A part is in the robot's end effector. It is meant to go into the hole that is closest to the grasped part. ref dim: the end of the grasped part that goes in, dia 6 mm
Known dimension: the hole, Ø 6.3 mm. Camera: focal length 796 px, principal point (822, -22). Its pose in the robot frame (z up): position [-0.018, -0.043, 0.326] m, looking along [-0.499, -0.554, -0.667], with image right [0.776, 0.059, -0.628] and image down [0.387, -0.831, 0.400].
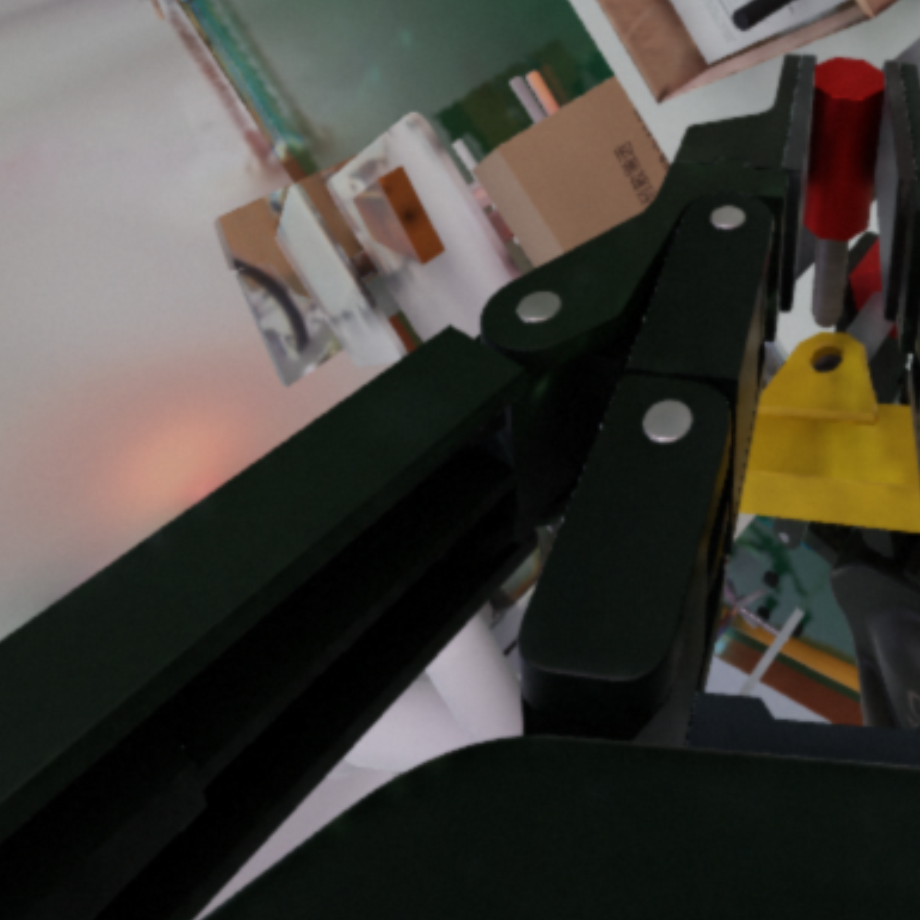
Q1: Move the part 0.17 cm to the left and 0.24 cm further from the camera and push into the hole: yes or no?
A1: No. Tilt the part's tail end 12.9° to the left and 8.6° further from the camera, pivoting on its leading end. Then make that move, and guide it straight in.
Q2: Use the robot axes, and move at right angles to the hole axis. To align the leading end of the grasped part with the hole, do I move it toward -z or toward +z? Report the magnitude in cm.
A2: -z, 0.02 cm
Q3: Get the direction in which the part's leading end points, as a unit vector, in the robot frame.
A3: [0.08, -0.99, 0.10]
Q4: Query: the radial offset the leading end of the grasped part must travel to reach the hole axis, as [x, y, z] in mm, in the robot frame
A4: [-2.8, -1.0, -0.2]
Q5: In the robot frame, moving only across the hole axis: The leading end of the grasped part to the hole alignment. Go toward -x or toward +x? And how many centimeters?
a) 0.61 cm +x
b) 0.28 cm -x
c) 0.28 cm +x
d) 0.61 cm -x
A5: b
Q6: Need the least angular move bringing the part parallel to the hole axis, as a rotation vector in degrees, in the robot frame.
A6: [4, 2, 15]
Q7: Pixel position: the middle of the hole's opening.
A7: (825, 357)
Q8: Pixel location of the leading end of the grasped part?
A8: (825, 318)
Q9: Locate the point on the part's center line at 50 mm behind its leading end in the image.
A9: (845, 106)
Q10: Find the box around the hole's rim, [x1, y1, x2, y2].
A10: [810, 344, 841, 370]
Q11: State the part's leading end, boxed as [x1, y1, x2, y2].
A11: [812, 307, 839, 330]
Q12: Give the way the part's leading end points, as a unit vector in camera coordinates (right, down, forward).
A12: [-0.06, 0.89, 0.44]
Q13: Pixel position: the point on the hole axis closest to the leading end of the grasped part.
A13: (815, 312)
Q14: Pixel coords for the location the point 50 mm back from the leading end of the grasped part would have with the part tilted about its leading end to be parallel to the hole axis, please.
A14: (772, 94)
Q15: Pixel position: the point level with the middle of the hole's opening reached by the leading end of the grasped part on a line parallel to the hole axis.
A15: (836, 363)
